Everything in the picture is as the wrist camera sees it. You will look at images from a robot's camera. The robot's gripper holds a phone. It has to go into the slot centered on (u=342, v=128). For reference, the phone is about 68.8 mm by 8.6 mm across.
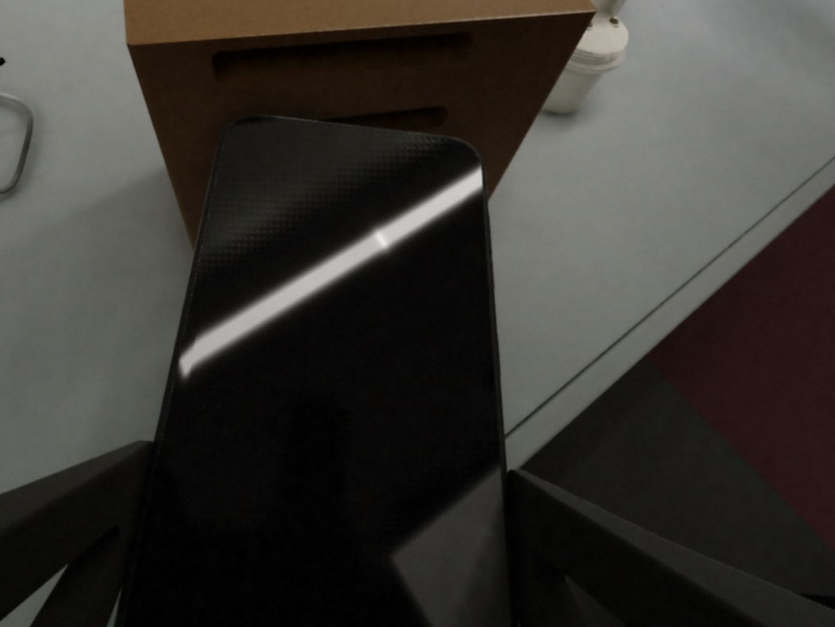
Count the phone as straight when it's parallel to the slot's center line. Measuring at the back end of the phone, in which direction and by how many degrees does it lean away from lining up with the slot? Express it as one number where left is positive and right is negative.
+19.9°

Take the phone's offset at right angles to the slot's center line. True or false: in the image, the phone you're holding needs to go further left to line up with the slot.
True

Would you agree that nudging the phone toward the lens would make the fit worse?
Yes
